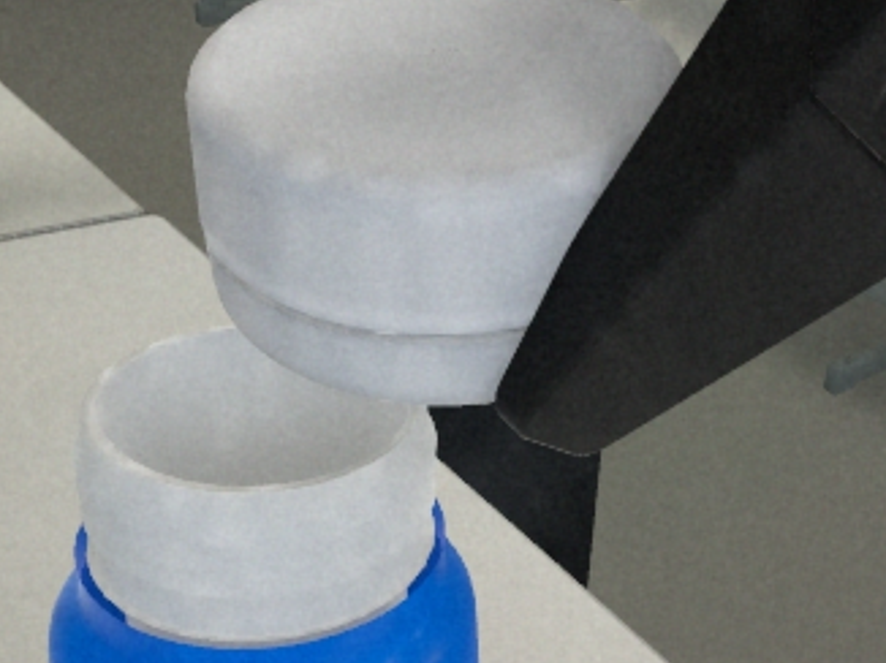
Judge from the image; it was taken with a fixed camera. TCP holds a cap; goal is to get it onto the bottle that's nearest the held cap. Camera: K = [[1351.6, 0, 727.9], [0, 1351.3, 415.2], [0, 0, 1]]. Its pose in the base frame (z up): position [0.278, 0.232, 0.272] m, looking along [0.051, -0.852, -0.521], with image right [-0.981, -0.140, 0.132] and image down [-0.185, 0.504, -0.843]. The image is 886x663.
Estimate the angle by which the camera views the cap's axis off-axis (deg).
54.9°
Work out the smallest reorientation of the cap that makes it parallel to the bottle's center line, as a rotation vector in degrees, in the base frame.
[10, -1, 0]
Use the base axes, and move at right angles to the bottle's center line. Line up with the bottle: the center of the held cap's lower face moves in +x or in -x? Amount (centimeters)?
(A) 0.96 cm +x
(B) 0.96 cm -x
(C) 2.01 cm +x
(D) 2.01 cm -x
C
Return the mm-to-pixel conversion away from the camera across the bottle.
5.3
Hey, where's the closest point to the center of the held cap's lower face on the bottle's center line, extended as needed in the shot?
[249, 218]
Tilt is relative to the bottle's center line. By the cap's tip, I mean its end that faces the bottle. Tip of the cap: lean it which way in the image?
Left
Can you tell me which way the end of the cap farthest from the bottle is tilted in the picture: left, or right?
Left
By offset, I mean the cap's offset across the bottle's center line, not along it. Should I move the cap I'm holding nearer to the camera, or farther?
I should move it farther.
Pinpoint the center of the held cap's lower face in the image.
[456, 263]
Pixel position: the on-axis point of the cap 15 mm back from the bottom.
[447, 115]
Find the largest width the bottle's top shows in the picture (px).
346 px
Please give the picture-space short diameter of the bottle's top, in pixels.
173 px
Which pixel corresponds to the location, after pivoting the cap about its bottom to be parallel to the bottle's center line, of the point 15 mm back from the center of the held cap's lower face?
[461, 103]
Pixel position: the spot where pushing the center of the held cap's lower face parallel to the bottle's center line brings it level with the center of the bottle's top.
[450, 447]
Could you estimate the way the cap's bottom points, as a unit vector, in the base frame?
[-0.02, -0.17, -0.98]
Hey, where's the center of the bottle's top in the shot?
[259, 402]
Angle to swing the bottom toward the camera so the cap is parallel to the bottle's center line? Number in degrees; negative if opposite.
8.6
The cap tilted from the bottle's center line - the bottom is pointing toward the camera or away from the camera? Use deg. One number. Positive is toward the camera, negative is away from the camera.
-8.6
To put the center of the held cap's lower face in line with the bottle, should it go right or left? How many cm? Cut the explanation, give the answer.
Left, 1.81 cm
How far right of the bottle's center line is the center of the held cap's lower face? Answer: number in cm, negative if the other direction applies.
1.81
